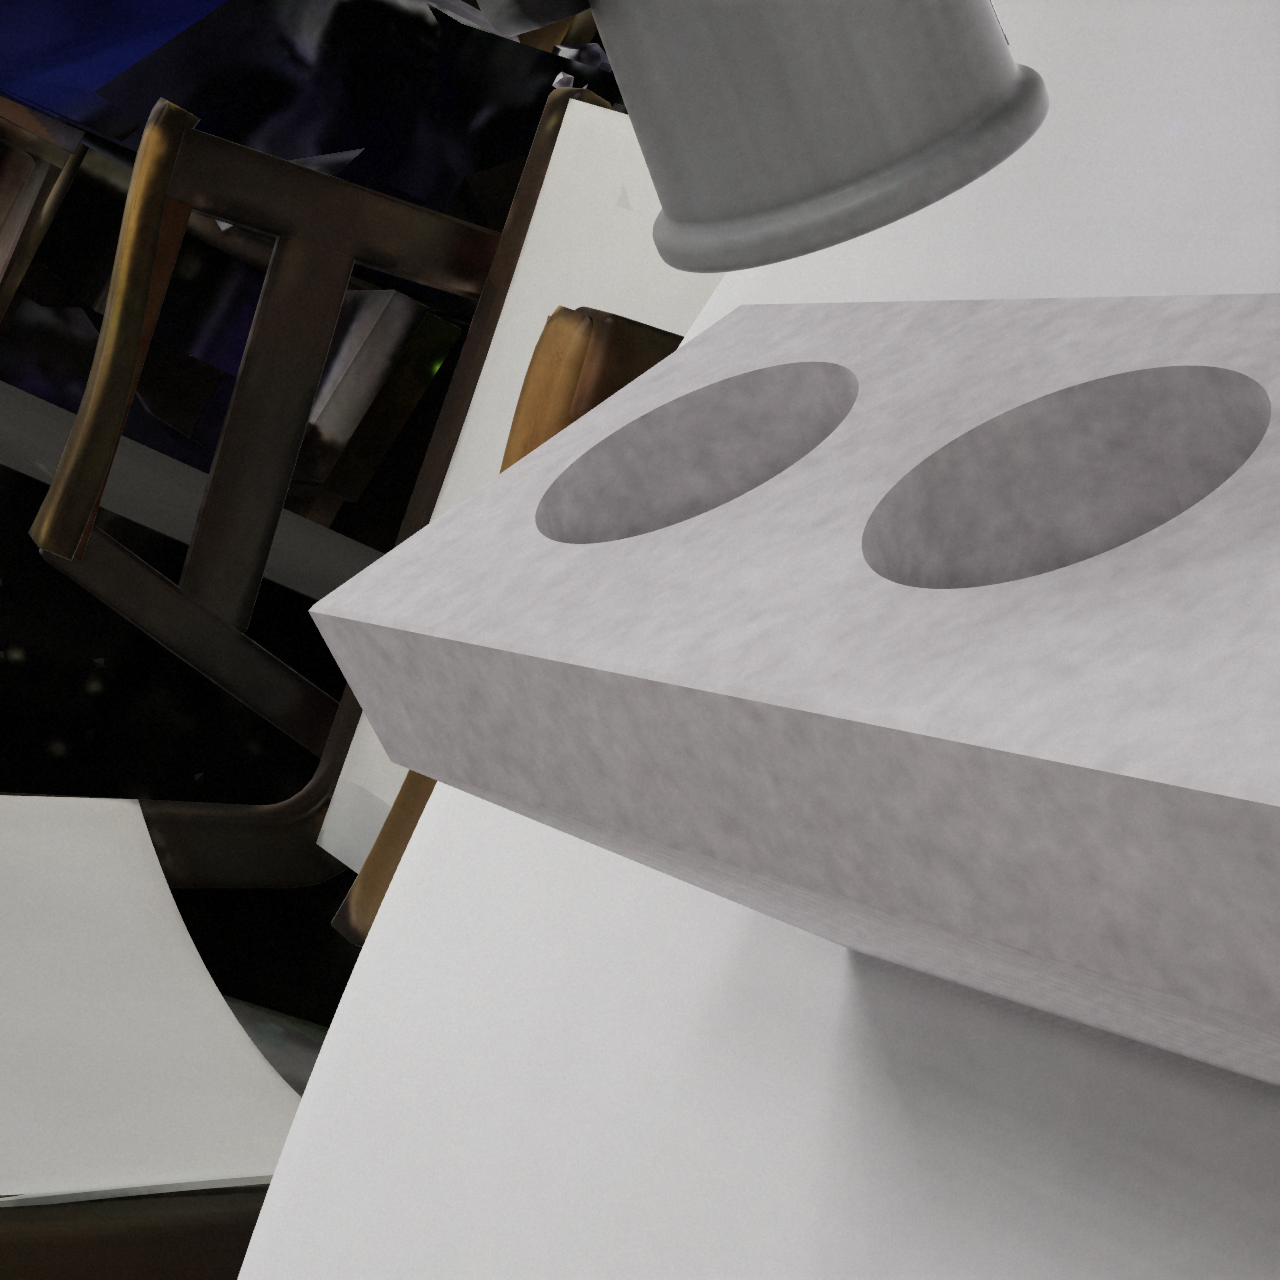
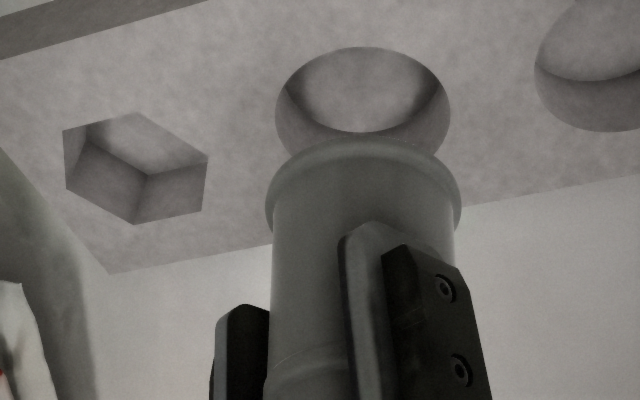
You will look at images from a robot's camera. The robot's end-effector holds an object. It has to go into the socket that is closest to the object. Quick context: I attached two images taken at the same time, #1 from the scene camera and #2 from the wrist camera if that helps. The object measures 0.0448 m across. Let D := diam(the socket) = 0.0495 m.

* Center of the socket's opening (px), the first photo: [1060, 472]
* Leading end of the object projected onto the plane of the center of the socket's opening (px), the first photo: [991, 514]
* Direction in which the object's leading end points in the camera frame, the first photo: [0.39, 0.83, 0.39]
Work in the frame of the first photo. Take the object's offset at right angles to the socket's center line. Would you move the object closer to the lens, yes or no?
No
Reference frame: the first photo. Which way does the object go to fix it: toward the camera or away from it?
Away from the camera, 4 mm.
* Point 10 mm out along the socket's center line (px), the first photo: [1031, 397]
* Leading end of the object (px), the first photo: [855, 184]
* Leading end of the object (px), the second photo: [362, 204]
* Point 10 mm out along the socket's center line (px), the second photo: [362, 144]
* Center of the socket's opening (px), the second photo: [362, 121]
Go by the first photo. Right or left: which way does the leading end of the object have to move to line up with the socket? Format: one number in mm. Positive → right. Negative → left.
9
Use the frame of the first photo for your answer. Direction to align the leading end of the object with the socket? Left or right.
Right
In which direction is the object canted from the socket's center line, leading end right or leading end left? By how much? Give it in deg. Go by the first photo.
1 degree left
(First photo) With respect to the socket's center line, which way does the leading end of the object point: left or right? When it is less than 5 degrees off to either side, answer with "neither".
neither
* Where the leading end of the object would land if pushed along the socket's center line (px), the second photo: [361, 92]
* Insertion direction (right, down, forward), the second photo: [0.03, -0.72, 0.70]
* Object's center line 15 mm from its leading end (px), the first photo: [804, 56]
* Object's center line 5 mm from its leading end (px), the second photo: [362, 220]
